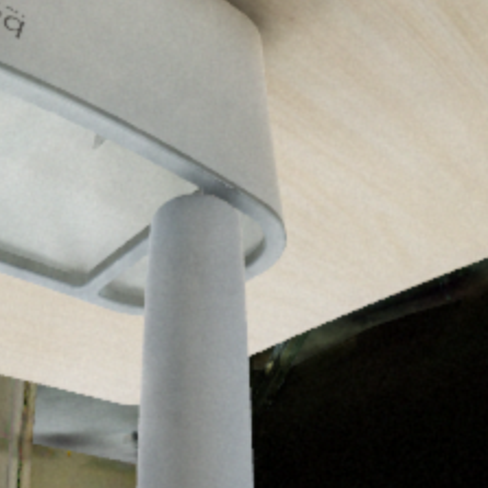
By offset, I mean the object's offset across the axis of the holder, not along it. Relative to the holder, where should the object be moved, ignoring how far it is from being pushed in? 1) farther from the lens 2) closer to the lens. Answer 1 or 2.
1
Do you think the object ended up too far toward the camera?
Yes
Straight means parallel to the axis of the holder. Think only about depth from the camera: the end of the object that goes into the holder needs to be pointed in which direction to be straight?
Toward the camera
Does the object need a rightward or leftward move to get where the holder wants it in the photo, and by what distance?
Leftward, 3 mm
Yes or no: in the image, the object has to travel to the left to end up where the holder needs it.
Yes
